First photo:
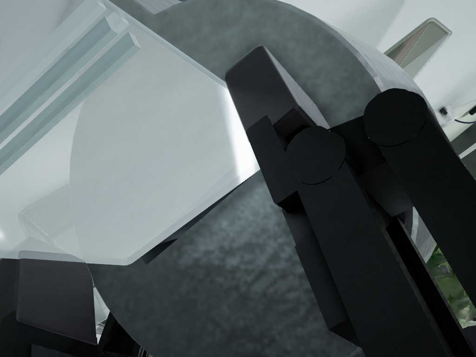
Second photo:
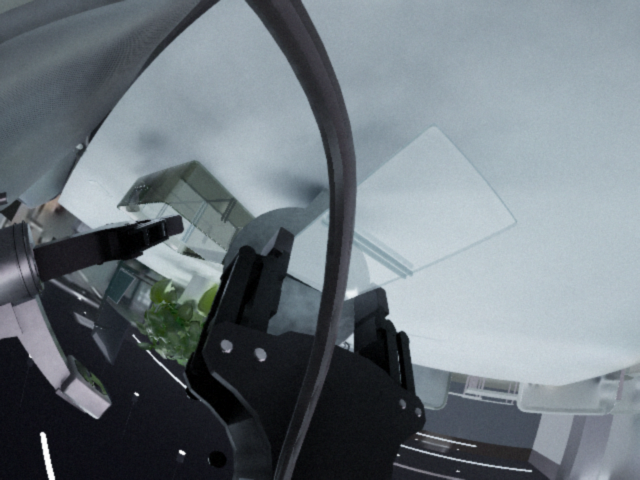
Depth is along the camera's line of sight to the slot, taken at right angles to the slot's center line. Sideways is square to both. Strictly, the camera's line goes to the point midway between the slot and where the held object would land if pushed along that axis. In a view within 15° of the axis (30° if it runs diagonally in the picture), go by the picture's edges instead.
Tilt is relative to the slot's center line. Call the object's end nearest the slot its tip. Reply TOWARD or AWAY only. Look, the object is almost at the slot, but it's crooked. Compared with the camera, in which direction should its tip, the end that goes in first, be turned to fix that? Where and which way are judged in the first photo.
TOWARD
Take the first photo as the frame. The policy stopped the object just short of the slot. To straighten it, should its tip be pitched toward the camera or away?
Its tip should be pitched toward the camera.
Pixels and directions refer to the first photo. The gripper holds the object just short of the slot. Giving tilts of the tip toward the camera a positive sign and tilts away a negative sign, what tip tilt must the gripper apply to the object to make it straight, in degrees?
+4°
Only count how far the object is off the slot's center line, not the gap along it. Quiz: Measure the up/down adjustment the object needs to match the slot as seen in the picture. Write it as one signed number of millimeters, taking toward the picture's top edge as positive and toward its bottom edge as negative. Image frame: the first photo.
+0.9 mm
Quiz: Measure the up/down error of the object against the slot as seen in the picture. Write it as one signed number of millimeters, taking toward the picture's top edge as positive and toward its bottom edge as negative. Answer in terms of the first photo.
-0.9 mm
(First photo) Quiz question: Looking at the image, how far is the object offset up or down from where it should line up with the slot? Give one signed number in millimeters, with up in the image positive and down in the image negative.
-0.9 mm
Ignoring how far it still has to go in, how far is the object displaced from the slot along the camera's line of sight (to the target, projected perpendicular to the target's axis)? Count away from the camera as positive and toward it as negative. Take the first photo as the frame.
-2.4 mm
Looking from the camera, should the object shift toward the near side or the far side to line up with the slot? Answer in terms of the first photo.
Far side
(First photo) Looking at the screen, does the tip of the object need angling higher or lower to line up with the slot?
Higher
